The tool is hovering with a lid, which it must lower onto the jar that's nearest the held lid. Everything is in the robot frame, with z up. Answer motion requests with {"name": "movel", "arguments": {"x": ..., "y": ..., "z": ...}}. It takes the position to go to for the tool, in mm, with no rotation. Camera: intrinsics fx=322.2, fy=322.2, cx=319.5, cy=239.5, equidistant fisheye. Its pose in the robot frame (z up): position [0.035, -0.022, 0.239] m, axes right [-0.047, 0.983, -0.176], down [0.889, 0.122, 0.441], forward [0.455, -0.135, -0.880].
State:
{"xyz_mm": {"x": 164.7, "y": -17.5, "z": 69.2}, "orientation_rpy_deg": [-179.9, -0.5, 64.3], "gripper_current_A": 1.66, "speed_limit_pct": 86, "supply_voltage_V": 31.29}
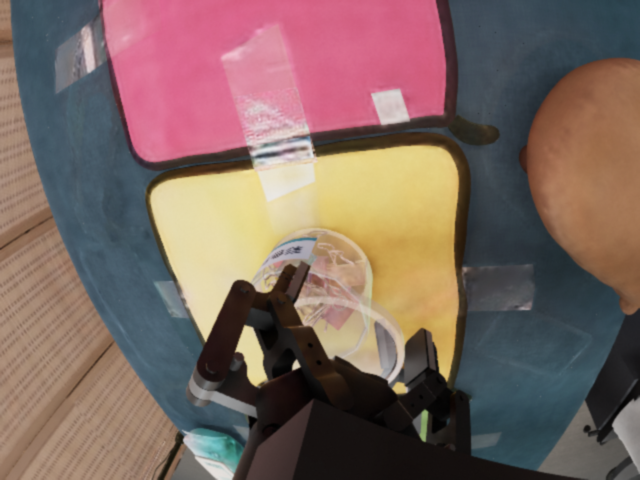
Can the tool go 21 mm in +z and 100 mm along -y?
{"name": "movel", "arguments": {"x": 164.7, "y": -117.5, "z": 90.2}}
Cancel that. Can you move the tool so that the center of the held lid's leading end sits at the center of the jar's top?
{"name": "movel", "arguments": {"x": 158.2, "y": -40.6, "z": 56.5}}
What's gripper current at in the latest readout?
1.66 A
